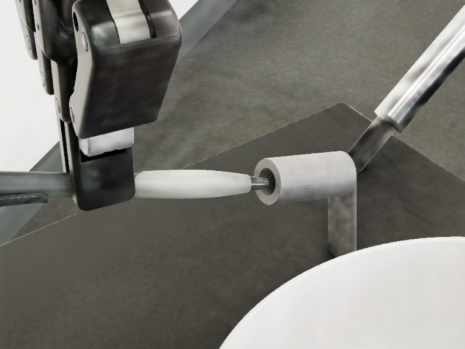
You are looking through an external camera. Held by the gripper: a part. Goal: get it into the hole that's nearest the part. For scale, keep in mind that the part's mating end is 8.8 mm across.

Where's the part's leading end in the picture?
x=266, y=183
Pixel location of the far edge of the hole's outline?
x=259, y=182
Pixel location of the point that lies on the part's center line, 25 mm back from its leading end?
x=208, y=184
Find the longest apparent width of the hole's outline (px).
28
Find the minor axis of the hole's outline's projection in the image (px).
16
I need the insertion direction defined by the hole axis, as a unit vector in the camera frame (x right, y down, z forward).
[0.82, -0.09, 0.57]
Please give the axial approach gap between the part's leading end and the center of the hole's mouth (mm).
1.3
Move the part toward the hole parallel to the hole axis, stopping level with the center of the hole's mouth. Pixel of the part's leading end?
x=269, y=183
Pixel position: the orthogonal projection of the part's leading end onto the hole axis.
x=264, y=182
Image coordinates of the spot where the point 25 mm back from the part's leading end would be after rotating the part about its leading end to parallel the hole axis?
x=213, y=189
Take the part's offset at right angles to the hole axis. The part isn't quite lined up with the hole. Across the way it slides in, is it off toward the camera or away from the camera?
toward
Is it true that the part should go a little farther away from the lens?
Yes
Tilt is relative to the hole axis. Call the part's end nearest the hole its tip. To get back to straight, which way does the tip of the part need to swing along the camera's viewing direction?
Away from the camera
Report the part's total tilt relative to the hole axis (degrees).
10.1
